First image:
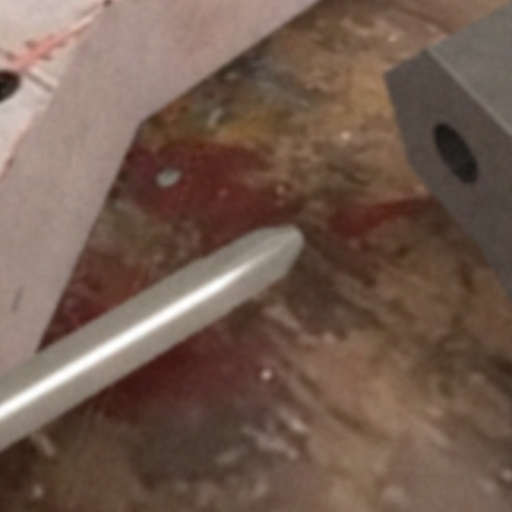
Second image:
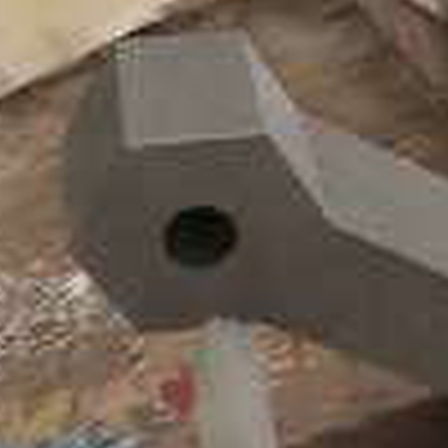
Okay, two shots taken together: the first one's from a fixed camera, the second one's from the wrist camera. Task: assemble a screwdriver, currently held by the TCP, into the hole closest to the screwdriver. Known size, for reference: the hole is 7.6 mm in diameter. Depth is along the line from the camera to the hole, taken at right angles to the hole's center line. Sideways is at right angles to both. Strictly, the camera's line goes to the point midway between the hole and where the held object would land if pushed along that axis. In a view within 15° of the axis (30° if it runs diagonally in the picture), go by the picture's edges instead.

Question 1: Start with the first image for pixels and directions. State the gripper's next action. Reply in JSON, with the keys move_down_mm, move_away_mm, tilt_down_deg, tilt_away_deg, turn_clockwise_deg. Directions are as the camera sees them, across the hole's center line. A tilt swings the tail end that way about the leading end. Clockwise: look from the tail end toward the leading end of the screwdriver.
{"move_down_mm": 1.0, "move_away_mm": 2.4, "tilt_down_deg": 0, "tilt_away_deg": -1, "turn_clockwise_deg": 0}
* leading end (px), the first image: (300, 234)
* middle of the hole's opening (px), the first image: (455, 153)
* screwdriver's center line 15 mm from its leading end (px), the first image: (173, 309)
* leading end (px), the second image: (218, 325)
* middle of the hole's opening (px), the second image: (199, 237)
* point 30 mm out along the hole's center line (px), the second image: (229, 406)
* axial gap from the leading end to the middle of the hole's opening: 20.8 mm
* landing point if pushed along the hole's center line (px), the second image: (199, 216)
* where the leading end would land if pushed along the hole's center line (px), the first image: (458, 140)
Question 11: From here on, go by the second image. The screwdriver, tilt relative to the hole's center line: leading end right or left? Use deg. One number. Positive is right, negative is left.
0
